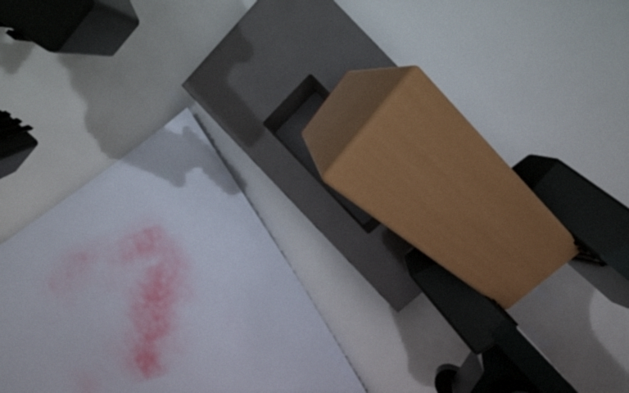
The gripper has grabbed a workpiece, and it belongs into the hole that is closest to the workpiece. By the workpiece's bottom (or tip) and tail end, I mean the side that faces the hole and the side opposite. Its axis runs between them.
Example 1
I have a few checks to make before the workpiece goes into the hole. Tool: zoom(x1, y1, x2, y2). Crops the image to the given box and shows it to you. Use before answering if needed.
zoom(220, 0, 600, 380)
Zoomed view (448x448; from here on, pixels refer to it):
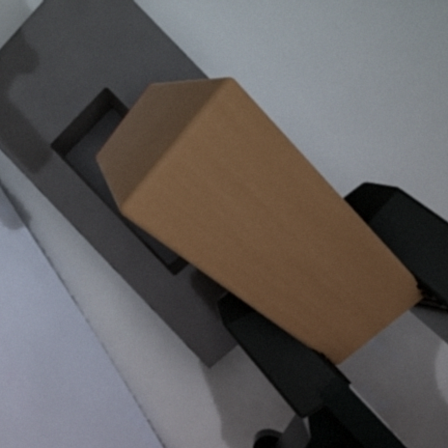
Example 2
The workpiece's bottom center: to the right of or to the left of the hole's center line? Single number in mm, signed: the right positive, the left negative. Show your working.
Bottom at (202, 190), hole at (140, 182)
Gap along the axis ≈ 18.0 mm
Pushed straight in, it lands at (189, 194)
Its miss has a component of 48.4 px to the right
Scale that way ≈ 3.76 px/mm
Offset = 48.4 / 3.76 = 12.9 mm
Final answer: 12.9
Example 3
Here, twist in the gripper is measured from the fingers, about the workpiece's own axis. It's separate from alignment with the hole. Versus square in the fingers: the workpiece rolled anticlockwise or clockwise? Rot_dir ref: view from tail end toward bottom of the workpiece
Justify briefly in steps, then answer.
Across its bottom, its midline runs from (175, 220) to (231, 157)
Square in the fingers, that would run from (172, 218) to (234, 161)
So it's rolled about 7° anticlockwise
Final answer: anticlockwise
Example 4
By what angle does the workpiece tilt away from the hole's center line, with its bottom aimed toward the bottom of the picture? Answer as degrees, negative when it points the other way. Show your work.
Bottom at (202, 190)
20 mm back along its center line: (255, 228)
If it were straight, that would be at (230, 181)
The difference has a component of 47.1 px toward the bottom of the picture
At about 6.77 px/mm, that's 47.1 / 6.77 = 7.0 mm
Its tail end leans asin(7.0 / 20) = 20° that way, so its bottom points toward the top of the picture
Final answer: -20
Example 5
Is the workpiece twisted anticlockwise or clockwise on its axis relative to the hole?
anticlockwise
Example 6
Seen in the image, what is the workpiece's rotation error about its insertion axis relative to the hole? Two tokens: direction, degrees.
anticlockwise 8
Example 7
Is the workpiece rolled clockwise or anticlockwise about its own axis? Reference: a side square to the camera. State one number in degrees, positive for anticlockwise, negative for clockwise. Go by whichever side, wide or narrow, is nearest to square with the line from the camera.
-4
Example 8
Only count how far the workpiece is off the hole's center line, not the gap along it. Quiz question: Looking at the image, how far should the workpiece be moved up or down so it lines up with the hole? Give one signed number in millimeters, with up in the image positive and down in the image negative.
+3.4 mm
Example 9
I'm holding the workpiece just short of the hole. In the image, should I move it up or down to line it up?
up
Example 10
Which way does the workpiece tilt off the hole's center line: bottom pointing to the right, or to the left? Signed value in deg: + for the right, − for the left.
-13
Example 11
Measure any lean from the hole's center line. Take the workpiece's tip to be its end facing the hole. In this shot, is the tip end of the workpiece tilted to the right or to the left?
It's tilted to the left.
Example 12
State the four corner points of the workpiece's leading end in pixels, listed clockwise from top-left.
(150, 81), (293, 217), (240, 270), (93, 157)
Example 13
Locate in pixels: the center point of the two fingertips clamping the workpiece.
(273, 240)
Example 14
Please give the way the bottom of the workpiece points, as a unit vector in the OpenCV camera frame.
[-0.13, -0.41, 0.90]
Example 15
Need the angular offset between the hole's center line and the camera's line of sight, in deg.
5
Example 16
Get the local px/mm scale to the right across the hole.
3.7
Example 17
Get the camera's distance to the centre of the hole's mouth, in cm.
8.5 cm
